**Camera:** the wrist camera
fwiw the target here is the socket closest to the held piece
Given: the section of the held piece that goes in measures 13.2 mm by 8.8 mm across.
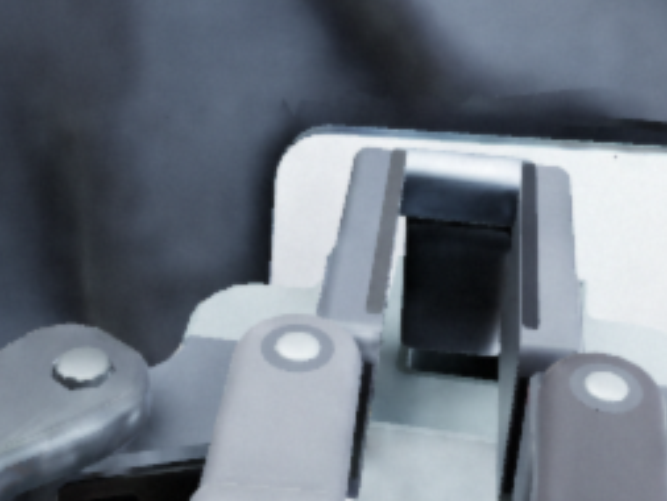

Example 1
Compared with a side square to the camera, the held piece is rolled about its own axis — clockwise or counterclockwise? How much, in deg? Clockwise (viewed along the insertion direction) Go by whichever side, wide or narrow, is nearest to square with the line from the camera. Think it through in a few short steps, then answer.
Across its leading end, its midline runs from (399, 331) to (501, 340)
Square to the camera, that would run from (399, 331) to (501, 340)
So it's rolled about 0°
=> 0°

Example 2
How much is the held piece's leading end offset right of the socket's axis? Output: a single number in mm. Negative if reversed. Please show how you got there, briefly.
Leading end at (450, 335), socket at (466, 349)
Gap along the axis ≈ 2.1 mm
Pushed straight in, it lands at (449, 348)
Its miss has a component of 16.6 px left
Scale that way ≈ 7.79 px/mm
Offset = 16.6 / 7.79 = 2.1 mm
=> -2.1

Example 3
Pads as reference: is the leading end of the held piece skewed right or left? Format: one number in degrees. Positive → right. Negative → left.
+3

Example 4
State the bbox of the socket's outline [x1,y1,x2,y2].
[404, 317, 525, 384]

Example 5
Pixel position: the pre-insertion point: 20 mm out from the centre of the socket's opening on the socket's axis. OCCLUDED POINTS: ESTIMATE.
(479, 219)

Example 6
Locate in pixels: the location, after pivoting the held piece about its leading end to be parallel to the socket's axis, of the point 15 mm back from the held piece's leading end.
(459, 238)

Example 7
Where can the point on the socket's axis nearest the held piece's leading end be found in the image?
(467, 336)

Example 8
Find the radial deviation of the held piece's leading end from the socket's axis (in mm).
2.1
